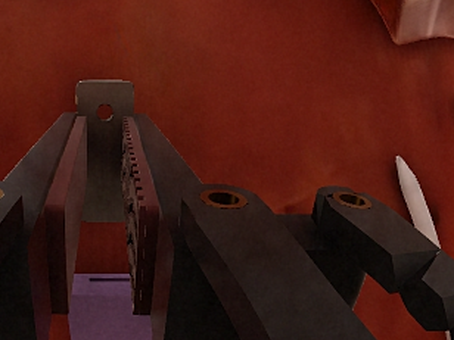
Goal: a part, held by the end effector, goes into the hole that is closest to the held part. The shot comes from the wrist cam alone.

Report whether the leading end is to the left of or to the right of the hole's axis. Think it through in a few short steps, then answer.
Leading end at [104, 221], hole at [114, 279]
Gap along the axis ≈ 25.7 mm
Pushed straight in, it lands at [108, 283]
Its miss has a component of 6.2 px left
Scale that way ≈ 2.65 px/mm
Offset = 6.2 / 2.65 = 2.3 mm
Final answer: Left

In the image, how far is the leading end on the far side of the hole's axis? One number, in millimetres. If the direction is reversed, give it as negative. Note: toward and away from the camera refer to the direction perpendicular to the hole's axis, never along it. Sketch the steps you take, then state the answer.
Leading end at [104, 221], hole at [114, 279]
Gap along the axis ≈ 25.7 mm
Pushed straight in, it lands at [108, 283]
Its miss has a component of 3.4 px to the near side
Scale that way ≈ 1.45 px/mm
Offset = 3.4 / 1.45 = 2.3 mm
Final answer: -2.3

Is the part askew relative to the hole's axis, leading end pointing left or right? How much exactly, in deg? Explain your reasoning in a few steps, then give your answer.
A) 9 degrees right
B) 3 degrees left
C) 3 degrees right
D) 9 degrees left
Leading end at [104, 221]
30 mm back along its center line: [104, 136]
If it were straight, that would be at [99, 136]
The difference has a component of 5.6 px right
At about 3.13 px/mm, that's 5.6 / 3.13 = 1.8 mm
Its back end leans asin(1.8 / 30) = 3° that way, so its leading end points left
Final answer: B

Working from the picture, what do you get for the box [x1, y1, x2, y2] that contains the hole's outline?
[88, 277, 139, 281]

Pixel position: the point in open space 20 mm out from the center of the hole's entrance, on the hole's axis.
[111, 233]

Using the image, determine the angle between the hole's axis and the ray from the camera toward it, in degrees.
57 degrees
